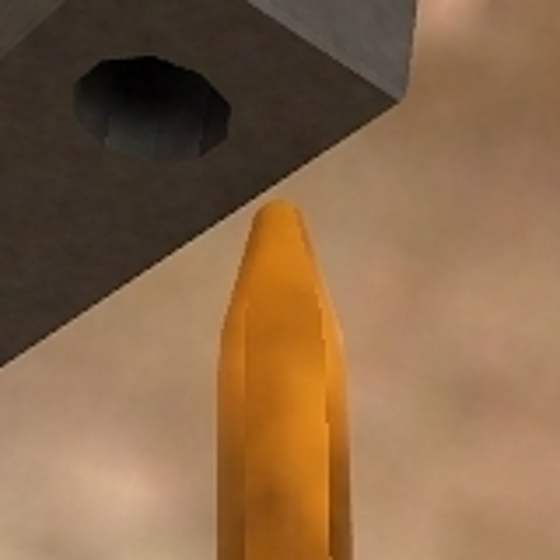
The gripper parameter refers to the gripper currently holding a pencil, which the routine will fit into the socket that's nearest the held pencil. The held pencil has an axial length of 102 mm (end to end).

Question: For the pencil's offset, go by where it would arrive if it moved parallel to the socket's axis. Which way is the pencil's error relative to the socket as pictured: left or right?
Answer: Right
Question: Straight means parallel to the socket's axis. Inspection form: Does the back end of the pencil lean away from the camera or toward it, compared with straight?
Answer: The back end leans 4° toward the camera.
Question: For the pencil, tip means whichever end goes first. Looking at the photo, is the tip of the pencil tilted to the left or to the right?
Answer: To the left.
